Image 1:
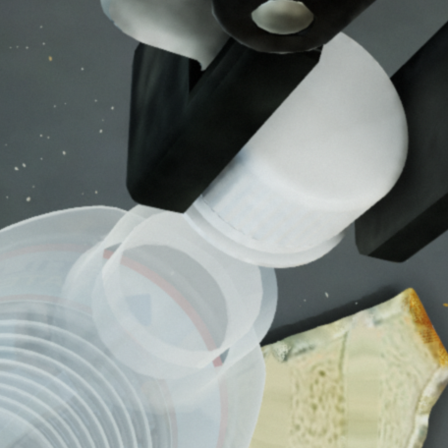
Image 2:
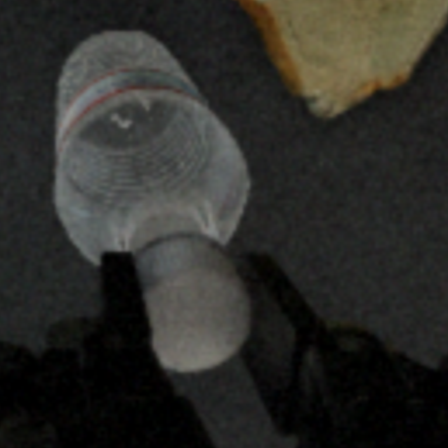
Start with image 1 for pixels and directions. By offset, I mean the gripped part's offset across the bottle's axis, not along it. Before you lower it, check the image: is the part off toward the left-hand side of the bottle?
Yes
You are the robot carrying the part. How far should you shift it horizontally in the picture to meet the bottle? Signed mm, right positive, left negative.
+2 mm
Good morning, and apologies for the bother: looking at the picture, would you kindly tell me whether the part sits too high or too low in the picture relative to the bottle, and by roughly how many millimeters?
Too high, by 4 mm
